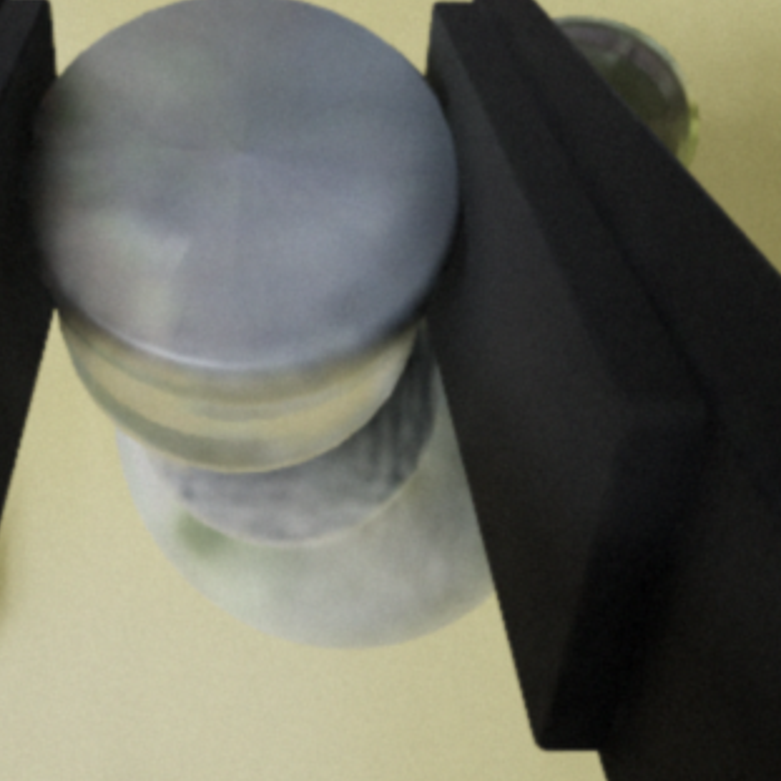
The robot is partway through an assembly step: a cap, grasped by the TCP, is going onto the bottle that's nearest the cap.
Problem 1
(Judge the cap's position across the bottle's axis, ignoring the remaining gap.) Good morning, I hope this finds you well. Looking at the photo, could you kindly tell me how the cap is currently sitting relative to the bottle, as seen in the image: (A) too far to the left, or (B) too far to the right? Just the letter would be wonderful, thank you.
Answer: A

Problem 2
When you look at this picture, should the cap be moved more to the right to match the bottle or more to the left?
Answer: right

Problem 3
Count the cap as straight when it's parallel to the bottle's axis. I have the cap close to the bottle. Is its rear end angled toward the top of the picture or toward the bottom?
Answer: Top

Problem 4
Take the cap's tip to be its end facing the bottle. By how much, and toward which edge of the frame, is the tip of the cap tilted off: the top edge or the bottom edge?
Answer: 16° toward the bottom edge

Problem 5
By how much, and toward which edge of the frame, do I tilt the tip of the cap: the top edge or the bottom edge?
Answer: 16° toward the top edge

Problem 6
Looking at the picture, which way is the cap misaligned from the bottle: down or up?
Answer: Up

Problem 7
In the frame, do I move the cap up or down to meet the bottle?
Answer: down

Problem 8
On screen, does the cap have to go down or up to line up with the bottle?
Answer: Down

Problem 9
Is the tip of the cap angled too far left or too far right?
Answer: Too far left

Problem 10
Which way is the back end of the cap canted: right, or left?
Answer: It's canted right.
